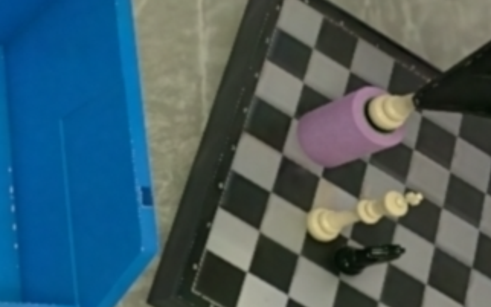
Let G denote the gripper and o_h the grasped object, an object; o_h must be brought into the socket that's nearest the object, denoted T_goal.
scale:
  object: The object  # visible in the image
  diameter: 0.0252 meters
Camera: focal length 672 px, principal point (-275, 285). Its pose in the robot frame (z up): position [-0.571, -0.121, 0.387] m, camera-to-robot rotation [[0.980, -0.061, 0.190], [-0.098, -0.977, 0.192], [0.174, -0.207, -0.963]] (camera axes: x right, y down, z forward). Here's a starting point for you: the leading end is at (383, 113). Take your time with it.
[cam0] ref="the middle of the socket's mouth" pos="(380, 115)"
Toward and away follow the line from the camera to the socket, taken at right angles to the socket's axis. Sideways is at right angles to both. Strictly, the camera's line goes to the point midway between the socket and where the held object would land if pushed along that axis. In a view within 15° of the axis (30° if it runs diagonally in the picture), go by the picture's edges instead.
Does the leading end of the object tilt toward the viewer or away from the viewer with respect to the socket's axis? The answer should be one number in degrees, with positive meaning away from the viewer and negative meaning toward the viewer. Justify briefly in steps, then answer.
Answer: If it were straight, the object would be seen about 59° from end-on
It's seen about 56° from end-on
Its back end leans 59 - 56 = 3° toward the viewer, so its leading end points away from the viewer
Answer: 3
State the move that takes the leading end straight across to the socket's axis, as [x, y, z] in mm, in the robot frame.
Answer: [-2.2, -1.1, 0.0]
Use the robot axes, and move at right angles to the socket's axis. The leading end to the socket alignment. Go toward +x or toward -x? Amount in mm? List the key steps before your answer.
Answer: Move toward the bottom of the picture ≈ 0.4 mm, along [0.28, -0.96, 0.00]
Move away from the viewer ≈ -2.4 mm, along [0.96, 0.28, 0.00]
x: 0.4 × 0.28 + -2.4 × 0.96 = -2.2 mm
Answer: 2.2 mm -x
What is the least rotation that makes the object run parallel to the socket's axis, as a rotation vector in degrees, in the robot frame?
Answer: [0, 3, 0]
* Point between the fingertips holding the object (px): (424, 78)
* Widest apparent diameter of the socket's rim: 39 px
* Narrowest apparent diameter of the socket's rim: 27 px
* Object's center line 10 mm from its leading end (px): (398, 107)
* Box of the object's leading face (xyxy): [368, 97, 399, 129]
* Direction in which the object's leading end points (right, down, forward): [-0.12, 0.20, 0.97]
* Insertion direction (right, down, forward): [-0.17, 0.21, 0.96]
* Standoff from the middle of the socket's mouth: 1.1 mm
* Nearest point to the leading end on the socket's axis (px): (381, 115)
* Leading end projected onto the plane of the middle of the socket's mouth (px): (381, 114)
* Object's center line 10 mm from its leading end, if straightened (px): (399, 107)
